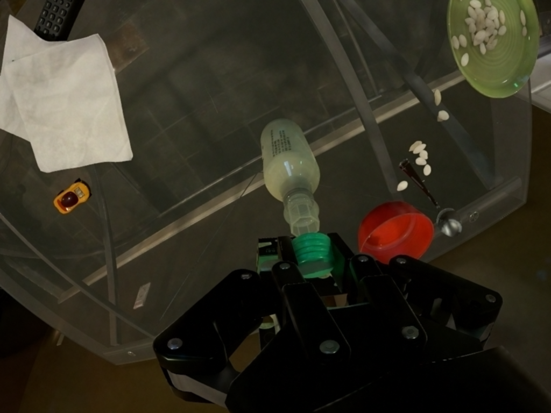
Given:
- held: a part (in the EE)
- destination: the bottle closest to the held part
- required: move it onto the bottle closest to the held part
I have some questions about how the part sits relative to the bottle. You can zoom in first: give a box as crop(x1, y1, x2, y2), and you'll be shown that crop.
crop(260, 170, 370, 280)
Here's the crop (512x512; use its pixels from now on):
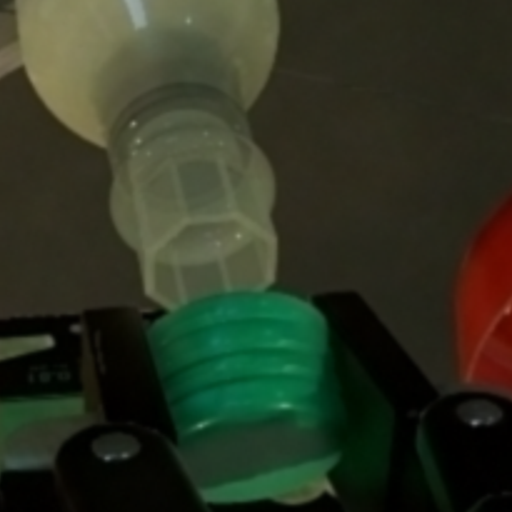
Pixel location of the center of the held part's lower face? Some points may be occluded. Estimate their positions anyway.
(230, 343)
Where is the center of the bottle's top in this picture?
(210, 267)
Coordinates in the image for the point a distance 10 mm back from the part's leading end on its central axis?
(242, 410)
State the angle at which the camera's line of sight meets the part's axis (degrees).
59°
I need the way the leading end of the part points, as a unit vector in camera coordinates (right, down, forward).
[-0.08, -0.77, 0.64]
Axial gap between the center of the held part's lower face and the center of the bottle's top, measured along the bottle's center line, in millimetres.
18.3 mm
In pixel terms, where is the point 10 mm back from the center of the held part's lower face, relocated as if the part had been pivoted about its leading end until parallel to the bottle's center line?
(244, 398)
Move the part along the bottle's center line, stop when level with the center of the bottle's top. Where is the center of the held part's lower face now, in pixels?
(208, 253)
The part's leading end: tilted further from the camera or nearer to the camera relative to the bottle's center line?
Nearer
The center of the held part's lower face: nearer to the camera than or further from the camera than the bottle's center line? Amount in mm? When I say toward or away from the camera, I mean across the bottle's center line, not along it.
Nearer, 2.5 mm
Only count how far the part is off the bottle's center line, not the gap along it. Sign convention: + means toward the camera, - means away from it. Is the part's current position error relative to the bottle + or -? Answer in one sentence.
The error is +.
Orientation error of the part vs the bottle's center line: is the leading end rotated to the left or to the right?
Right
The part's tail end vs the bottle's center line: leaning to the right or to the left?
Left
